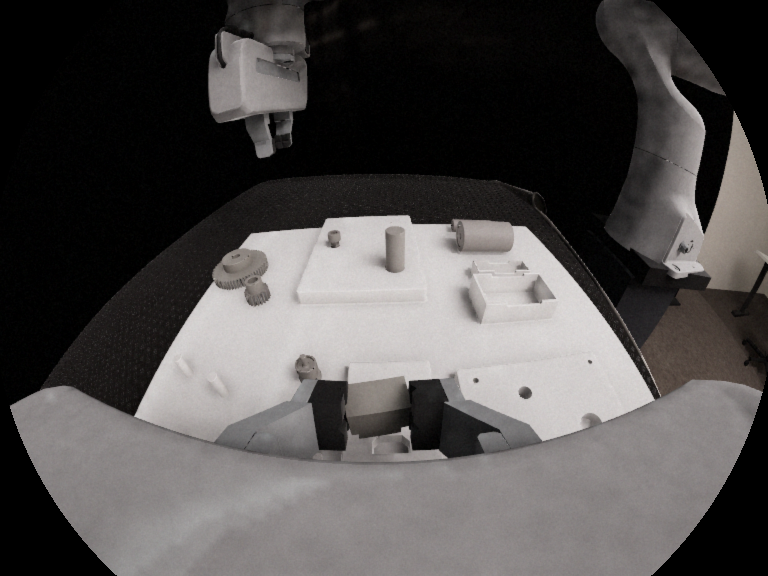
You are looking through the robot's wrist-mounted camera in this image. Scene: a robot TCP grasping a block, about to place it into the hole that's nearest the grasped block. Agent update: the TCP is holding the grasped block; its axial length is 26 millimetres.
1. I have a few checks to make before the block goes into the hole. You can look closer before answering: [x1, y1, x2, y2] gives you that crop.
[310, 380, 430, 500]
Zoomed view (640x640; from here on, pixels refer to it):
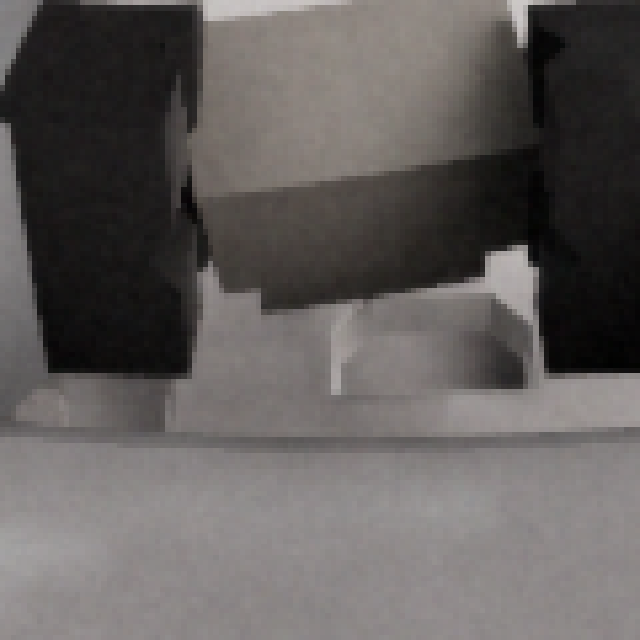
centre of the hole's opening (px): (431, 343)
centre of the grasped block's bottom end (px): (365, 249)
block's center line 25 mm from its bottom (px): (355, 92)
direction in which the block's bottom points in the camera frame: [0.01, 0.79, 0.61]
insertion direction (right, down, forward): [0.03, 0.79, 0.61]
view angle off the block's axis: 23°
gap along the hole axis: 31.1 mm
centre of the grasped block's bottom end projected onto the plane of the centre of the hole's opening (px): (379, 374)
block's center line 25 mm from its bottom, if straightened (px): (348, 91)
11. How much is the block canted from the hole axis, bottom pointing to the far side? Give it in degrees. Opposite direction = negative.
0
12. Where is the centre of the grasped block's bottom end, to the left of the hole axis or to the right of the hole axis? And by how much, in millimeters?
left, 5.0 mm
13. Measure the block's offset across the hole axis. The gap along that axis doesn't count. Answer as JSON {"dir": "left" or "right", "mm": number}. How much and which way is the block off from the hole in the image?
{"dir": "left", "mm": 5.0}
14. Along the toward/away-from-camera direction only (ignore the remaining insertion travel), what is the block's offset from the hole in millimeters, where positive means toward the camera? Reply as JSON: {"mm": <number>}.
{"mm": 2.9}
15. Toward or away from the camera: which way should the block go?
Away from the camera
